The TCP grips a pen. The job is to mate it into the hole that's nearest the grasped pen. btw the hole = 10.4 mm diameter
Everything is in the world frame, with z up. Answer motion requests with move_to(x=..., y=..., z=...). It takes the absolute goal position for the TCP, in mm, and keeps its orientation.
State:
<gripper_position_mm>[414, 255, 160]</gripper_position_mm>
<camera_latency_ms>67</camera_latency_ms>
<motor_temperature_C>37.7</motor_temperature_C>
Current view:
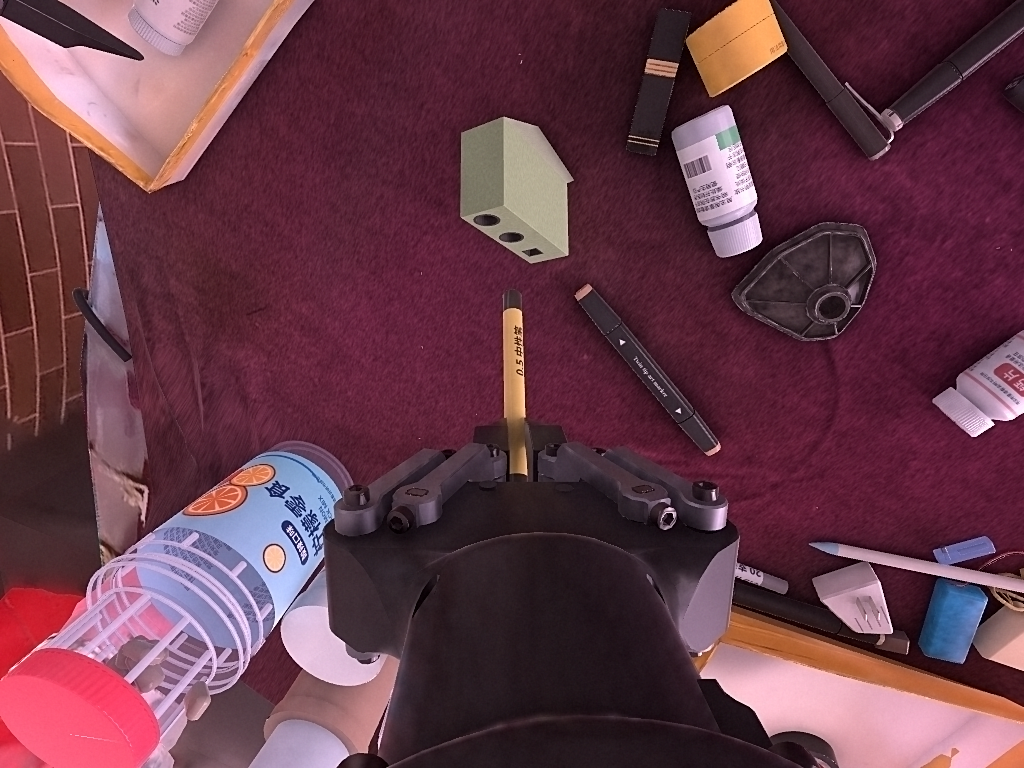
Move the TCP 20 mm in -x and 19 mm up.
move_to(x=394, y=255, z=179)
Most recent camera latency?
67 ms
